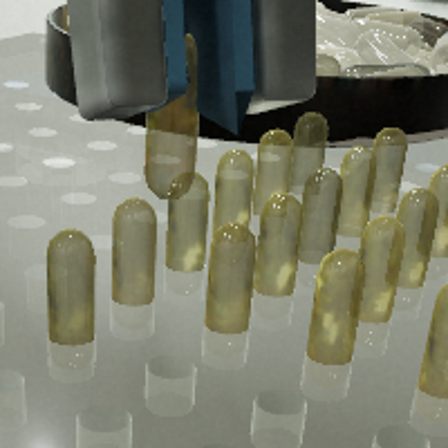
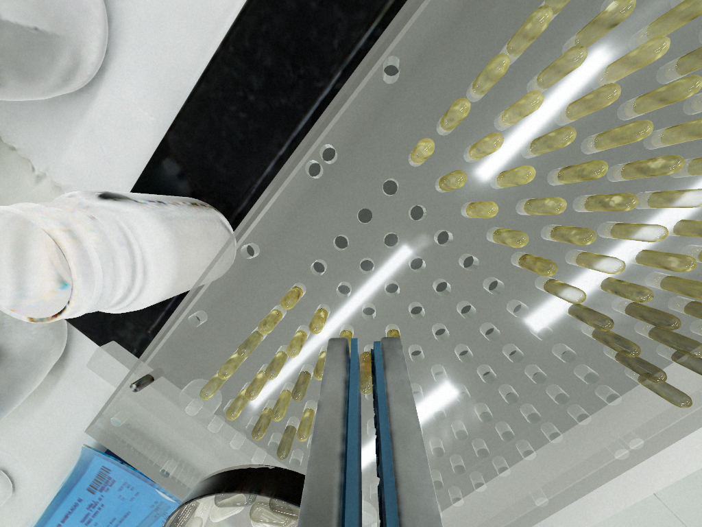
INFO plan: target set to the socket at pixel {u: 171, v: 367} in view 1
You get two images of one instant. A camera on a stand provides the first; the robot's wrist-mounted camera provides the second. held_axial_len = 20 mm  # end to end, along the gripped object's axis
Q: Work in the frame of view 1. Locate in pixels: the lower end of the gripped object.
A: (168, 199)
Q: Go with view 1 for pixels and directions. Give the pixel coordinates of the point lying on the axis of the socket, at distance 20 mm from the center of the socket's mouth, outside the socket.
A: (179, 213)
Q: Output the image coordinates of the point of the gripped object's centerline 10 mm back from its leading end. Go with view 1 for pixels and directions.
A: (173, 117)
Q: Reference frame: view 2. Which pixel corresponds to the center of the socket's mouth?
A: (368, 313)
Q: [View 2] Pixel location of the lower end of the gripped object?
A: (366, 355)
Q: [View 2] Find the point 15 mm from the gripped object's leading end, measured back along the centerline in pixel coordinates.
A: (366, 380)
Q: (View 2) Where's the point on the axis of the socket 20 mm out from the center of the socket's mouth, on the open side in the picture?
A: (368, 336)
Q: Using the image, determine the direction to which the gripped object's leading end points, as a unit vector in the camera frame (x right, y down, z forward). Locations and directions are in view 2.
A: [0.08, -0.16, 0.98]
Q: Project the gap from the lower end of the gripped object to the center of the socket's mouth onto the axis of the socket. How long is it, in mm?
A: 18.8 mm
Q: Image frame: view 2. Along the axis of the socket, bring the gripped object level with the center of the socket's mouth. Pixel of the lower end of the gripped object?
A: (367, 331)
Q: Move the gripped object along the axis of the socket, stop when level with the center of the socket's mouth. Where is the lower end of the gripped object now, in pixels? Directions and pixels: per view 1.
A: (161, 337)
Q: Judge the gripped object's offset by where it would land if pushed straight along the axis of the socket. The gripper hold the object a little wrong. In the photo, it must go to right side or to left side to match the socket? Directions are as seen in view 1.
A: Right side
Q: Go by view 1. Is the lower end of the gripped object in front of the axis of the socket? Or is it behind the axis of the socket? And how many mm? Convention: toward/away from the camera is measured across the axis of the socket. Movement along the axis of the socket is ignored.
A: behind, 8.5 mm
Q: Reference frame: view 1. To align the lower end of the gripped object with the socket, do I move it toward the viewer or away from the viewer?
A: toward
